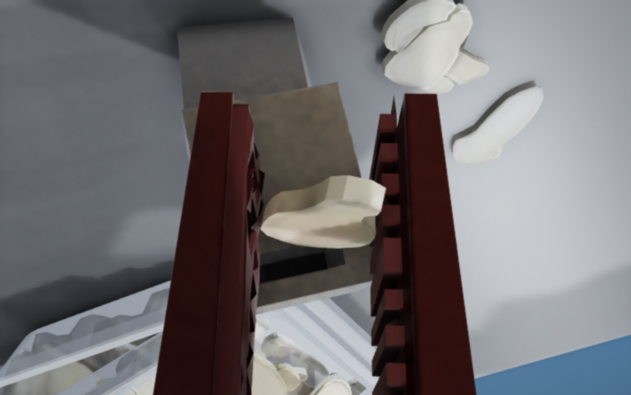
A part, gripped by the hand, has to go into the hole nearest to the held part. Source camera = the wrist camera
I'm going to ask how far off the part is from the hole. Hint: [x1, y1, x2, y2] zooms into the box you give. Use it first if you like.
[220, 160, 400, 340]
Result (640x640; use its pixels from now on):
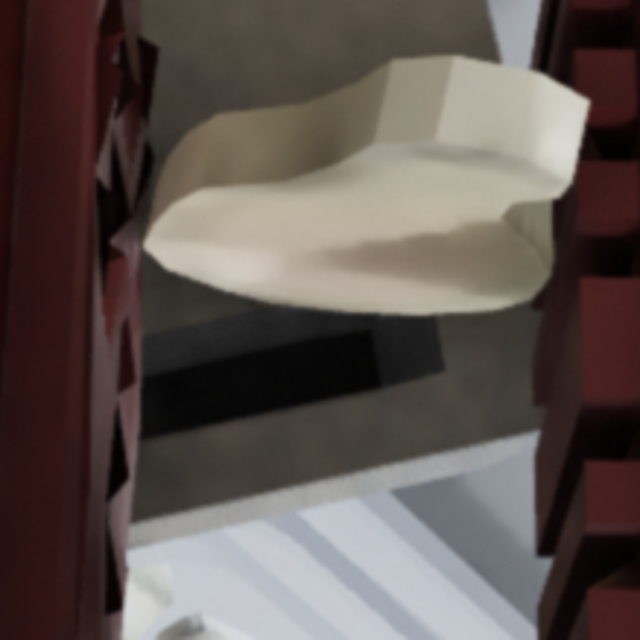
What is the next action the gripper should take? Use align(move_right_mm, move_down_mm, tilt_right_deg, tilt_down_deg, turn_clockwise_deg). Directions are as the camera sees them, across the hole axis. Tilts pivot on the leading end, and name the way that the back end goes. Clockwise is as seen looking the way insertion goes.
align(0.3, 0.3, 0, 0, -19)
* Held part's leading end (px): (325,280)
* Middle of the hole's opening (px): (269,359)
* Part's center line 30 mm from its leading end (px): (438,132)
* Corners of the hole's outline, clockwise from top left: (84,346), (426,272), (451,372), (106,449)
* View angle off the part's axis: 11.3 degrees
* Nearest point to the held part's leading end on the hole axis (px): (332,287)
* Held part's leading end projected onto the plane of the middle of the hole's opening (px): (263,353)
